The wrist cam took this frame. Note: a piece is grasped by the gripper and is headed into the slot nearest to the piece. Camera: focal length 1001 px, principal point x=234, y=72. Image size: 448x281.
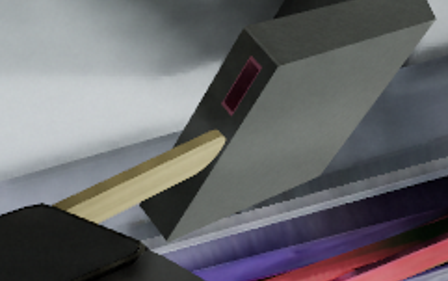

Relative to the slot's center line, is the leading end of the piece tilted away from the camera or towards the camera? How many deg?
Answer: 2° away
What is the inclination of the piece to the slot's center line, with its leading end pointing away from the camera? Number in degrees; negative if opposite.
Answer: 2
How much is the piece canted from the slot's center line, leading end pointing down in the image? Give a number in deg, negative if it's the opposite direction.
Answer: -4
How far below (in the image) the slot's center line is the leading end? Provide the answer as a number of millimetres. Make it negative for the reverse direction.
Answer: 8.1
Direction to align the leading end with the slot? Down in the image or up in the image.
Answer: up
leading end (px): x=217, y=145
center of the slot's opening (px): x=241, y=86
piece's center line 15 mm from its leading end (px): x=155, y=176
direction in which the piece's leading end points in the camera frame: [0.62, -0.26, 0.74]
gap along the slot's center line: 8.1 mm
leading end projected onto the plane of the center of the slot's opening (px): x=250, y=133
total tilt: 5°
